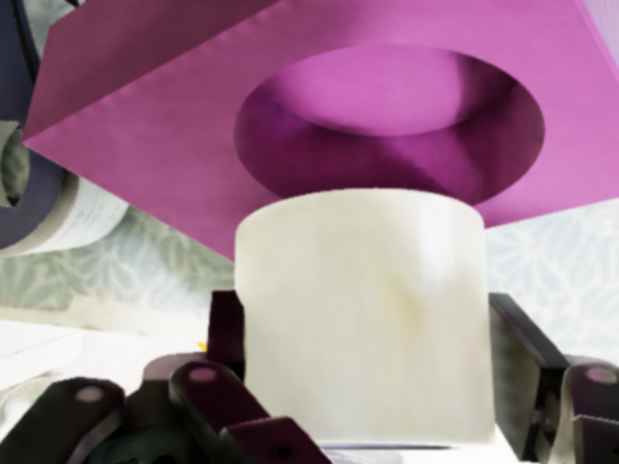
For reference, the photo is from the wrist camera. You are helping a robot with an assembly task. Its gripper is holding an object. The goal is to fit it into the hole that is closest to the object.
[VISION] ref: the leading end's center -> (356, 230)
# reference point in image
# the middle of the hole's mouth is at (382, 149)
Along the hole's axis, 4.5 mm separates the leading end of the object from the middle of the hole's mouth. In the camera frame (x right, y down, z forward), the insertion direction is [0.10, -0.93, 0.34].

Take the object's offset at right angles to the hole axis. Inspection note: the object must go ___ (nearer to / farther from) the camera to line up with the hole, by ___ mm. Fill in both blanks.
Nearer to, 27.2 mm
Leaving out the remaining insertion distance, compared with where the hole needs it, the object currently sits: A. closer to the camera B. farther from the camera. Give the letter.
B
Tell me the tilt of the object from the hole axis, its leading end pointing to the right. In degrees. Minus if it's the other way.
-4
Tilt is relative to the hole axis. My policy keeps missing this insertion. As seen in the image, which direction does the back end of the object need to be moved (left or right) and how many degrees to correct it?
Left, 4 degrees
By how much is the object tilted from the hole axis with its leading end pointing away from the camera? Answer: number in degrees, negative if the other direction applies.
-9
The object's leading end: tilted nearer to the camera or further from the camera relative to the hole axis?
nearer
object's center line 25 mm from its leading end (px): (359, 335)
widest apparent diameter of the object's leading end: 247 px
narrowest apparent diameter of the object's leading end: 78 px
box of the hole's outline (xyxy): [233, 44, 544, 220]
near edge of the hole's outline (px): (391, 43)
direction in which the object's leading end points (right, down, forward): [0.01, -0.98, 0.21]
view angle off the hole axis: 57°
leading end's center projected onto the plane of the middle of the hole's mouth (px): (357, 213)
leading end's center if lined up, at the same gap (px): (382, 168)
